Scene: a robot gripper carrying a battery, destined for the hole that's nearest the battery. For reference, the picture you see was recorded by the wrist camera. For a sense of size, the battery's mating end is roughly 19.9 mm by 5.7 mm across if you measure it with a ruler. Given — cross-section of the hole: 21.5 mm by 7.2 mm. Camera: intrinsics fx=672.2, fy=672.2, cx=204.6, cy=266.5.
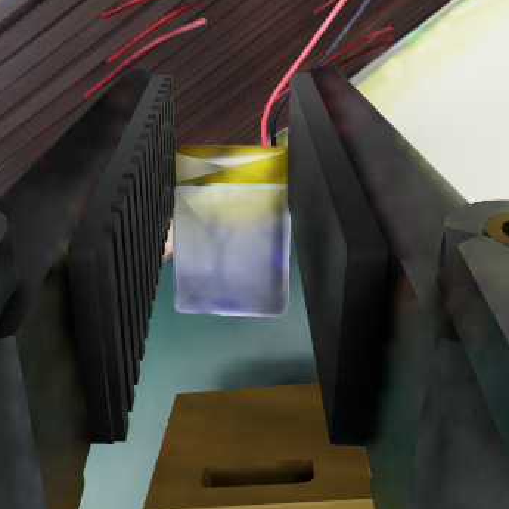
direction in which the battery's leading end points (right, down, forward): [0.01, 0.97, 0.26]
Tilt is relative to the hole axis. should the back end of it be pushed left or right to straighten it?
left
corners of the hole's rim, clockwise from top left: (203, 465), (312, 458), (314, 482), (199, 489)
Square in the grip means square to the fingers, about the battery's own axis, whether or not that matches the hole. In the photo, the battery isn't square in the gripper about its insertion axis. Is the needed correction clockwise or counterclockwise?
Counterclockwise
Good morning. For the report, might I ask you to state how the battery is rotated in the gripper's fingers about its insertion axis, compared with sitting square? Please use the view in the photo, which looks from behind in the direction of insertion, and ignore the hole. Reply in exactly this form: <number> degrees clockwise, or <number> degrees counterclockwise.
7 degrees clockwise
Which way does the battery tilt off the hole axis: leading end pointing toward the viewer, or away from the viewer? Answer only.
toward
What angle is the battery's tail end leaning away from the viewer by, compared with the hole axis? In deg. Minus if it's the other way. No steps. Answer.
4
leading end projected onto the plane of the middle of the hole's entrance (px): (255, 468)
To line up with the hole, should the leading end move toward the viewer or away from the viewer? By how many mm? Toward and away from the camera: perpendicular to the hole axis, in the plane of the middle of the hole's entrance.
toward, 1.7 mm
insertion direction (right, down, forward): [0.15, 0.93, 0.32]
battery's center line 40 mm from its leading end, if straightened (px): (195, 81)
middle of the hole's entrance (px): (256, 473)
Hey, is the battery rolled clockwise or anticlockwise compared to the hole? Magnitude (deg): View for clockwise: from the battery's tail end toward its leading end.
clockwise, 3°
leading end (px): (231, 311)
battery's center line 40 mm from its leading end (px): (231, 77)
